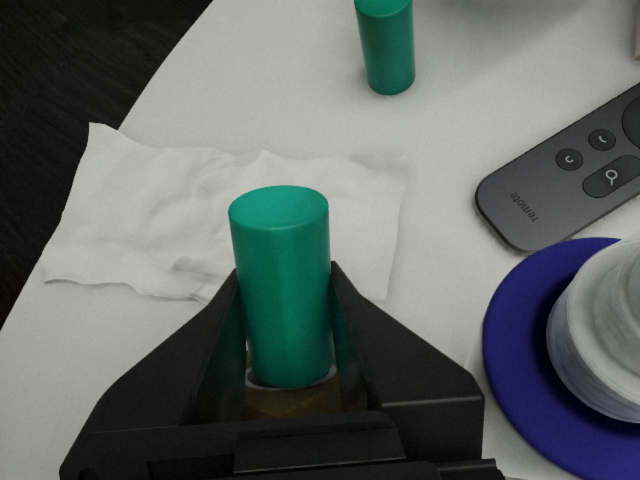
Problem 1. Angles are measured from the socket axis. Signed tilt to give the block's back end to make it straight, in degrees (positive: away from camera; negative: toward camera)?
+24.4°
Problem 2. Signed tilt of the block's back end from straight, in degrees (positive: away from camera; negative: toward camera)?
-24.4°
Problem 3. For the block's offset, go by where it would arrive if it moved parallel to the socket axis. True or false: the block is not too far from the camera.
True
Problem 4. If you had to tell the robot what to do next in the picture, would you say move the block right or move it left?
I'd say move it left.
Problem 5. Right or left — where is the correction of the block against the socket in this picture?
Left
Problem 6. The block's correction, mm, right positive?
-1.8 mm
